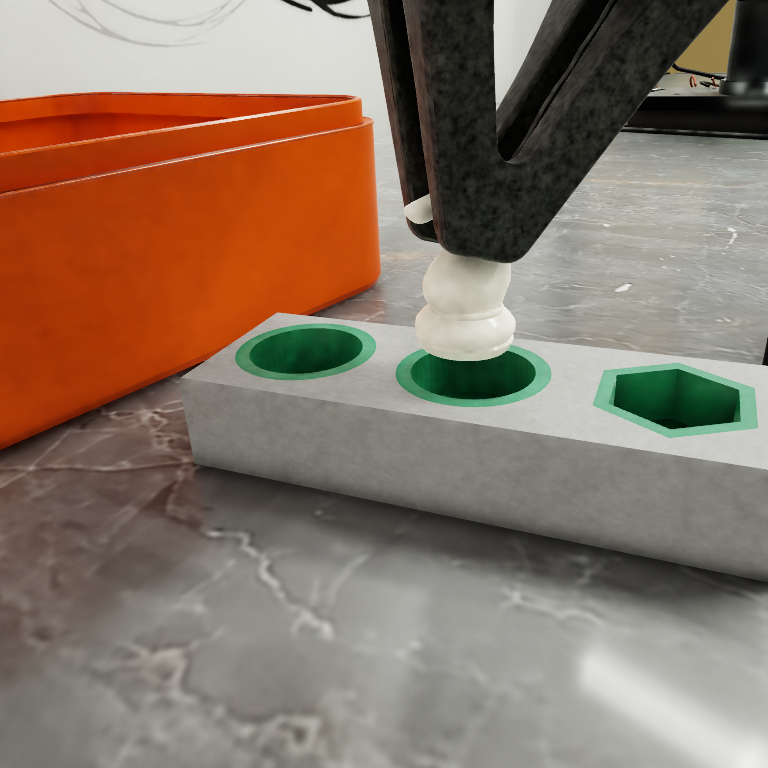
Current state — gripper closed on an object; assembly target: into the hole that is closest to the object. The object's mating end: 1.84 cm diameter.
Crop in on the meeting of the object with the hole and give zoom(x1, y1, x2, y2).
zoom(360, 190, 640, 470)
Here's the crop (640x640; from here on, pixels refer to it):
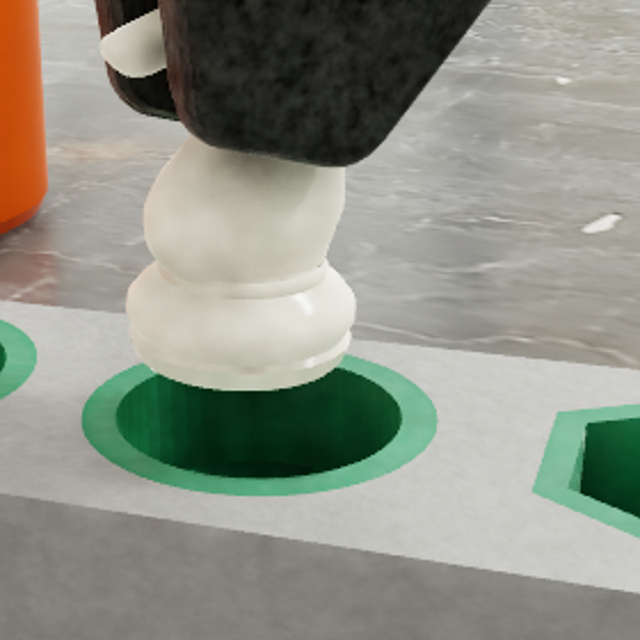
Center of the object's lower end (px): [238, 351]
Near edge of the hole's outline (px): [257, 479]
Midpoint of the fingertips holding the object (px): [234, 100]
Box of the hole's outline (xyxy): [115, 356, 401, 479]
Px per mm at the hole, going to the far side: 5.1
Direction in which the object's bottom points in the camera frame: [0.01, 0.90, 0.43]
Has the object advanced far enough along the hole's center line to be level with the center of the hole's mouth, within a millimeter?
No
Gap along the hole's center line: 6 mm
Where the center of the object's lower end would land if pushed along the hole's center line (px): [238, 413]
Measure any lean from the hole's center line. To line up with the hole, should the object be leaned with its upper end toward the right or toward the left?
Its upper end should be leaned toward the left.
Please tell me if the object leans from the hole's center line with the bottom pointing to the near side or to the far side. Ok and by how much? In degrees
1° to the near side
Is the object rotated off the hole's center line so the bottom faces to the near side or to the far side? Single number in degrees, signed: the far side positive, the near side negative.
-1
